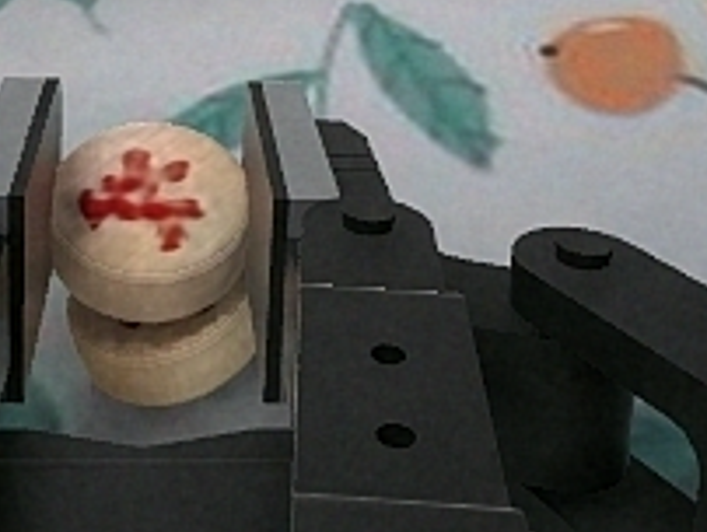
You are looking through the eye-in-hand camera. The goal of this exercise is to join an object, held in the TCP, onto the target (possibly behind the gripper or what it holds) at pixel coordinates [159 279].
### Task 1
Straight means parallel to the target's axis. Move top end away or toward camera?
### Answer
away

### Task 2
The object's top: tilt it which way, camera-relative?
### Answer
Away from the camera.

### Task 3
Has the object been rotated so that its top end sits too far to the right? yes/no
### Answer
yes
